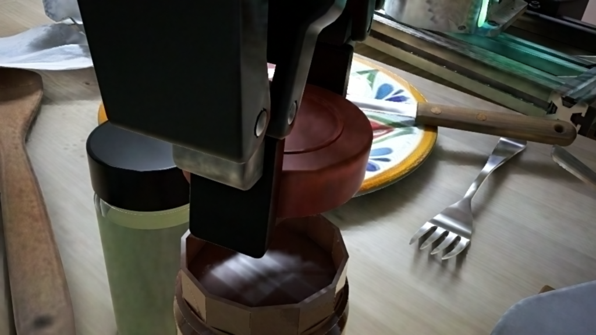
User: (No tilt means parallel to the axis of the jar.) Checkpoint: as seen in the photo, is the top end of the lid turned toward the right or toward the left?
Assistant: right

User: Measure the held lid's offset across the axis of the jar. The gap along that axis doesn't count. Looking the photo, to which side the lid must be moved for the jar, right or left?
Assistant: Left

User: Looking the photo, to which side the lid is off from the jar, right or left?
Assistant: Right

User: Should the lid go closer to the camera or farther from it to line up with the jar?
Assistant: Closer
